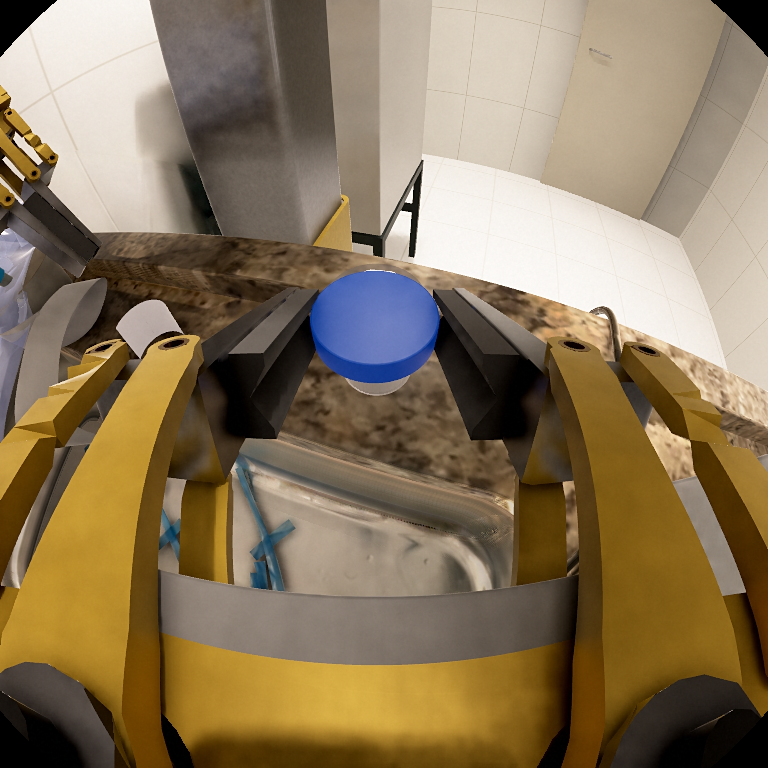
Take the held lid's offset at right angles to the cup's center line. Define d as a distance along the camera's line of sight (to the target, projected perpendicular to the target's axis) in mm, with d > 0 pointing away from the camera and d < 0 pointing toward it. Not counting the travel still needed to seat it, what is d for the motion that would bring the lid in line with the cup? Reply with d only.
24
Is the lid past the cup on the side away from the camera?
No
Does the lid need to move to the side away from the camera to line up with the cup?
Yes
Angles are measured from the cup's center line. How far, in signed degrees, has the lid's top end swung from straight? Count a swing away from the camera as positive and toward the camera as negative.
+2.9°
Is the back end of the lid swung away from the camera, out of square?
Yes
